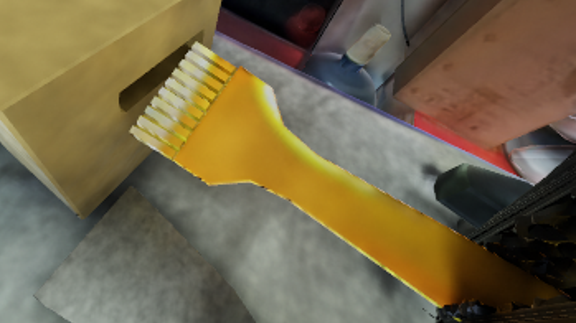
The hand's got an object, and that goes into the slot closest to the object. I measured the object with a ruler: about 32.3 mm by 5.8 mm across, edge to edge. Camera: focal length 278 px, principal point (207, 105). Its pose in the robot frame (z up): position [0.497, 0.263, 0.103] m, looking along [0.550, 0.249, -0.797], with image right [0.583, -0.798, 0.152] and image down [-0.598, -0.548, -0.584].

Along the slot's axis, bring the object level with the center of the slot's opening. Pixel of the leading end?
(156, 81)
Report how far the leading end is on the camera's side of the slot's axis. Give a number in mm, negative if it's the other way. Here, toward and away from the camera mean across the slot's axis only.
0.5
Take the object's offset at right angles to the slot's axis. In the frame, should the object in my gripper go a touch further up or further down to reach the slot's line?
up
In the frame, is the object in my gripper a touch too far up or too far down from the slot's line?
down
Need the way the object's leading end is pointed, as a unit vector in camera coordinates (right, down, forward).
[-0.81, -0.51, 0.30]
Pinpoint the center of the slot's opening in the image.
(166, 68)
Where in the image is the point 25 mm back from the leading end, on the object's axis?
(240, 135)
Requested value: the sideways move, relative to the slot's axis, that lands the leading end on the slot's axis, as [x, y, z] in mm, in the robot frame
[4.2, 0.0, 2.2]
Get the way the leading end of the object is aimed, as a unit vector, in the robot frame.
[0.00, 1.00, -0.07]
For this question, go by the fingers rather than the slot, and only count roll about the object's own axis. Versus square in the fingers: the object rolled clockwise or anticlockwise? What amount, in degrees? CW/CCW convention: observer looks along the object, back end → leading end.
22 degrees anticlockwise
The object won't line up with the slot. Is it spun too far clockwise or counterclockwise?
It's spun 26° too far counterclockwise.
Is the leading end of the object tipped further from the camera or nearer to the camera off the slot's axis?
Further
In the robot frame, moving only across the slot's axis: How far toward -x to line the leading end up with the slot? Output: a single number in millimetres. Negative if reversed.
-4.2
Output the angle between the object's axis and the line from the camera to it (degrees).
63
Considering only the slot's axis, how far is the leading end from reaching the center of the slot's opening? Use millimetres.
3.8 mm
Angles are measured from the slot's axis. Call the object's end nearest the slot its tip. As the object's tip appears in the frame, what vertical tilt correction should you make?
Tip tilted up
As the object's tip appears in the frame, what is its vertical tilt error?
Tip tilted down
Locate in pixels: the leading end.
(166, 88)
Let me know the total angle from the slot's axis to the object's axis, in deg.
4
